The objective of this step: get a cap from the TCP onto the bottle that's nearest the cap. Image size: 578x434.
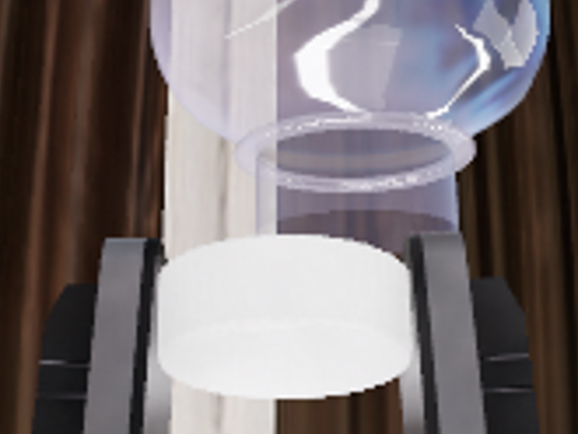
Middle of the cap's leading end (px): (284, 284)
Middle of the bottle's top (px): (355, 160)
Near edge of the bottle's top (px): (358, 120)
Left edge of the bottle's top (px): (233, 162)
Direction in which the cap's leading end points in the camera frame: [0.00, -0.86, 0.51]
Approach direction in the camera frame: [0.00, -0.94, 0.34]
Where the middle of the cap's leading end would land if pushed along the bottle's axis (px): (283, 164)
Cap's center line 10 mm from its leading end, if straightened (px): (284, 363)

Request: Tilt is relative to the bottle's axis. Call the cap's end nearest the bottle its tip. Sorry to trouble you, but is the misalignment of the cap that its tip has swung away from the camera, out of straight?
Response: Yes
